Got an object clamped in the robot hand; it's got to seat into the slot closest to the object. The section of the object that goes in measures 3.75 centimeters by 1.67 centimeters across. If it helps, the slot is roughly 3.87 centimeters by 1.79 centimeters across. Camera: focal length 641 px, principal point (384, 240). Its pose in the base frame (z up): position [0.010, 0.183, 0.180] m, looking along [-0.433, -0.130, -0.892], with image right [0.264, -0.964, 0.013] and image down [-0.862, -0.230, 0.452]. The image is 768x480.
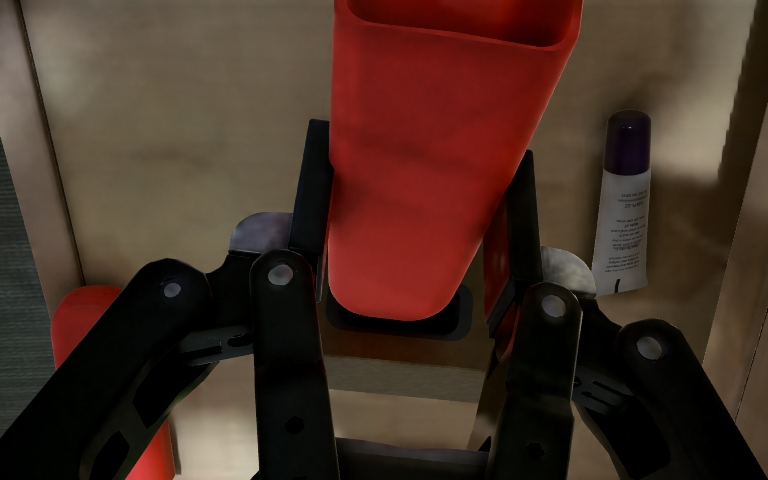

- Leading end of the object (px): (386, 300)
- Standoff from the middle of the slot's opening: 4.7 mm
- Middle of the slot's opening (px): (400, 305)

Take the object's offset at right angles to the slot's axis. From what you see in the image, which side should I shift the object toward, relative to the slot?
The right

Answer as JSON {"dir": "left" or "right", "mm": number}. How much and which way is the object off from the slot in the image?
{"dir": "left", "mm": 4.7}

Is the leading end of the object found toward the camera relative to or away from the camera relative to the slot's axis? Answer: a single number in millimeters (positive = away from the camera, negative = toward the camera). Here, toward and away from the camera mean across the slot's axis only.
-2.2

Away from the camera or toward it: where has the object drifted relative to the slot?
Toward it

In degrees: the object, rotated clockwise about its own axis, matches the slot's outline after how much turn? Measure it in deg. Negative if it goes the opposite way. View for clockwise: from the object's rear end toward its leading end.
-1

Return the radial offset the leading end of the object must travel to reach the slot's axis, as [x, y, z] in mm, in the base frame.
[1.4, -4.9, -1.2]
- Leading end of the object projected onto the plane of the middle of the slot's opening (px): (384, 307)
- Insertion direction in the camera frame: [-0.11, 0.56, 0.82]

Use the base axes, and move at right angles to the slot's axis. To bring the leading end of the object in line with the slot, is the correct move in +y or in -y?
-y

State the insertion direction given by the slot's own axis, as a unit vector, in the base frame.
[-0.87, -0.13, -0.48]
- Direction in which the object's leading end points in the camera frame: [-0.11, 0.56, 0.82]
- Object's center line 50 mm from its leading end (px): (410, 201)
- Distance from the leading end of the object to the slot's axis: 5.2 mm
